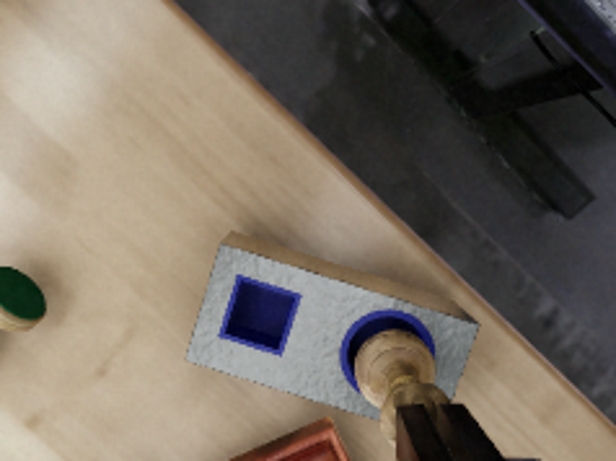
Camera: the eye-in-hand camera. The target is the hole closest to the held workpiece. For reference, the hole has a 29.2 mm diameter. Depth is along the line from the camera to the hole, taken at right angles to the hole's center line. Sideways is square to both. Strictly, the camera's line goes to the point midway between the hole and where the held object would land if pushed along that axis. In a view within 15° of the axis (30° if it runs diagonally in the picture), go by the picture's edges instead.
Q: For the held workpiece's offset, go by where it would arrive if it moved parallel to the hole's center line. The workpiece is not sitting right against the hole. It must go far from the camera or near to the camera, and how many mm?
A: Near to the camera, by 4 mm.

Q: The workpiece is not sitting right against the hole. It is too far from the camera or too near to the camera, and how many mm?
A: Too far from the camera, by 4 mm.
